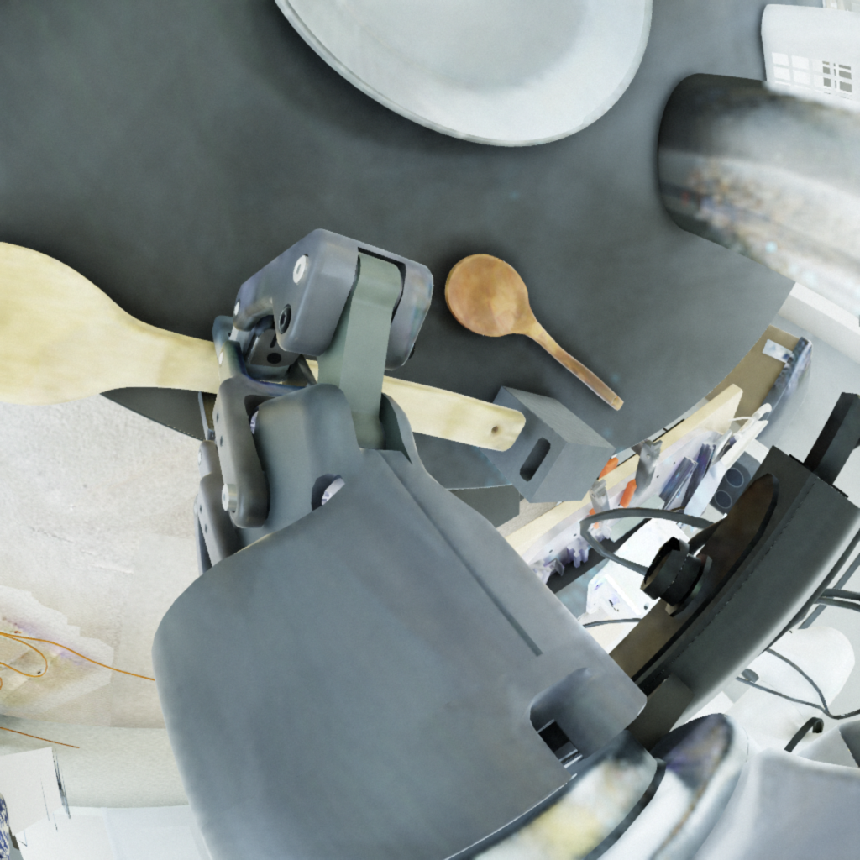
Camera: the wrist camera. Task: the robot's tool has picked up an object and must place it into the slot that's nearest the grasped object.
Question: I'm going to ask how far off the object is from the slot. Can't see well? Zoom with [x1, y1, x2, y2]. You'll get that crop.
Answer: [380, 330, 580, 530]
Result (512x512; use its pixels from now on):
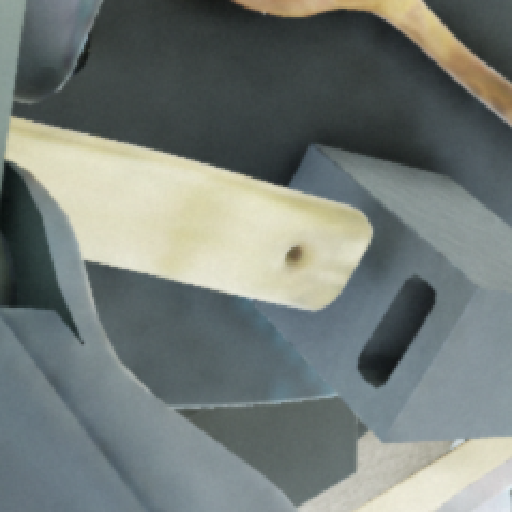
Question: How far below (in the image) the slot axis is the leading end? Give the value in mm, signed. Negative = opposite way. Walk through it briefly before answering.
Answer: Leading end at (349, 263), slot at (395, 332)
Gap along the axis ≈ 15.1 mm
Pushed straight in, it lands at (392, 269)
Its miss has a component of 62.3 px toward the top of the picture
Scale that way ≈ 4.42 px/mm
Offset = 62.3 / 4.42 = 14.1 mm
Answer: -14.1
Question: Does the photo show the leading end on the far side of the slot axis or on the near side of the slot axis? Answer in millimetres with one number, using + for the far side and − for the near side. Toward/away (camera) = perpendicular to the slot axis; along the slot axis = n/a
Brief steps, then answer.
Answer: Leading end at (349, 263), slot at (395, 332)
Gap along the axis ≈ 15.1 mm
Pushed straight in, it lands at (392, 269)
Its miss has a component of 9.9 px to the far side
Scale that way ≈ 3.41 px/mm
Offset = 9.9 / 3.41 = 2.9 mm
Answer: 2.9
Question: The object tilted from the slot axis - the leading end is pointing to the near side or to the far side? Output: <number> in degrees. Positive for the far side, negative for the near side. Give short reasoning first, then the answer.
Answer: If it were straight, the object would be seen about 41° from end-on
It's seen about 45° from end-on
Its back end leans 45 - 41 = 4° to the far side, so its leading end points to the near side
Answer: -4
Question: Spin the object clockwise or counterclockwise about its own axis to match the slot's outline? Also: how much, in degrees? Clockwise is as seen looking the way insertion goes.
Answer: 1° counterclockwise
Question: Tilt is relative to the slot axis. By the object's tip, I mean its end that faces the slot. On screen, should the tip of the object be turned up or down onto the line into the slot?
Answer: up
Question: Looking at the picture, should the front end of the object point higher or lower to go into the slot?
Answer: higher
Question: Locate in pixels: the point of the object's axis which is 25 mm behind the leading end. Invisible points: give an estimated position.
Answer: (264, 244)
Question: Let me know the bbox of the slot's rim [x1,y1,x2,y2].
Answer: [358, 275, 435, 387]
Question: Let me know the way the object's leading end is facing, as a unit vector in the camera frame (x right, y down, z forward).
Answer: [0.82, 0.15, 0.55]
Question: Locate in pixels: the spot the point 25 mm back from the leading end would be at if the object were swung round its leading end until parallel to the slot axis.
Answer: (269, 252)
